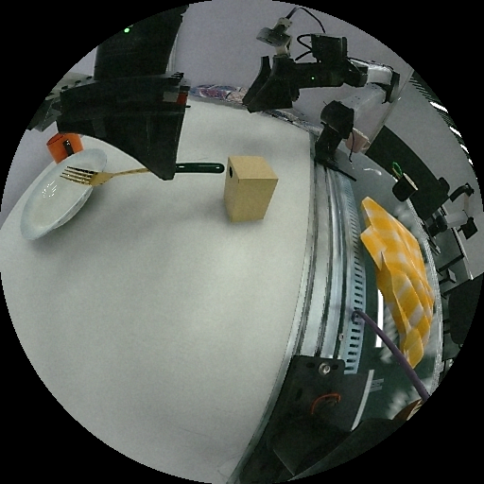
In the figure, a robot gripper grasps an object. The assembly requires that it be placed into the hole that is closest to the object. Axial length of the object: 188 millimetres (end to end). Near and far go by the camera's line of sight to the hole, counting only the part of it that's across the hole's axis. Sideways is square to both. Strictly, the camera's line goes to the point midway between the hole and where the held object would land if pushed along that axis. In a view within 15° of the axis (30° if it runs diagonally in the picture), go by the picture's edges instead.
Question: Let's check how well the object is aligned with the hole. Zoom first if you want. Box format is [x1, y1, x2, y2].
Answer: [180, 110, 280, 210]
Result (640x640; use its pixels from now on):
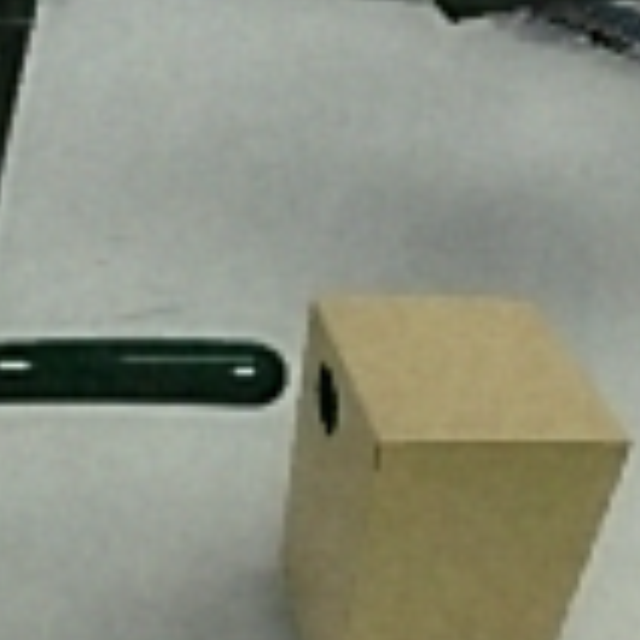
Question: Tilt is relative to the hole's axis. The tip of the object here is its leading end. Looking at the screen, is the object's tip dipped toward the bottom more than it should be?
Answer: Yes
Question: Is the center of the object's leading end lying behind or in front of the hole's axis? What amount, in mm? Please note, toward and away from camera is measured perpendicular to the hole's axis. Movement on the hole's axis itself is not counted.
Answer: Unclear from this view: somewhere between 18 mm in front and 0 mm. I'd look again from closer, or from another side.
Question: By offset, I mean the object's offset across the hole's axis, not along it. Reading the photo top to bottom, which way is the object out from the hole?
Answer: Toward the top
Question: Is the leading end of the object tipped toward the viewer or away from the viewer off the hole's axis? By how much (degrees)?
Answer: 3 degrees away
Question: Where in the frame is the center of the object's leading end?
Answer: [286, 375]
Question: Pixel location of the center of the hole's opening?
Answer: [326, 399]
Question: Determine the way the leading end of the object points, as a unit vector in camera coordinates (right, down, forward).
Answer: [0.93, -0.08, 0.36]
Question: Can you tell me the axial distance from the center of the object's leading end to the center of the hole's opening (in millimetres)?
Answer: 8
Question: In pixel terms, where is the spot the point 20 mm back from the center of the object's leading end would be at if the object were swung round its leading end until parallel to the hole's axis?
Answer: [172, 381]
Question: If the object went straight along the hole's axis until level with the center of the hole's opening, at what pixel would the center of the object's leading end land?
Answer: [331, 374]
